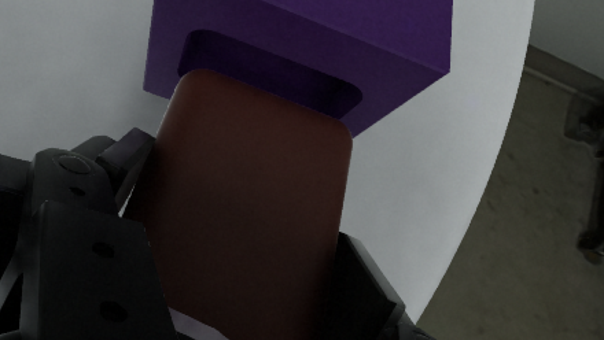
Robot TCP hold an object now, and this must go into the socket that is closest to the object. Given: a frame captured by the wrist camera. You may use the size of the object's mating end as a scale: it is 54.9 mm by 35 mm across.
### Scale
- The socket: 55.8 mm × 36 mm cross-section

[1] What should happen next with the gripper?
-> Tilt the object's rear end 2.3° away from the viewer, pivoting on its leading end. Shift the object 1 mm to the left and 5 mm toward the viewer. Then guide it straight in.
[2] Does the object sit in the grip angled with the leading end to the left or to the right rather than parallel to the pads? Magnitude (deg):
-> left, 7.5°
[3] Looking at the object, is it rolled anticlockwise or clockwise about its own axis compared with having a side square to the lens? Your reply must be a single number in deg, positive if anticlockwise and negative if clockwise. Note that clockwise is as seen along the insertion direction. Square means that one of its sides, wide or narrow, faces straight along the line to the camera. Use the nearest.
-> -10.0
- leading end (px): x=262, y=110
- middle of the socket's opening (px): x=266, y=85
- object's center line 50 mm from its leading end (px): x=216, y=269
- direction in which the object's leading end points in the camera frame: [0.24, -0.84, 0.49]
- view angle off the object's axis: 60.8°
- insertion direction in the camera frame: [0.23, -0.86, 0.45]
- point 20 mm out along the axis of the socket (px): x=250, y=142
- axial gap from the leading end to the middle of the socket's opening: 7 mm
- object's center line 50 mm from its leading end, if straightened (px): x=220, y=271
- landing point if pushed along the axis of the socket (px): x=267, y=93
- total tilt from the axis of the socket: 2.6°
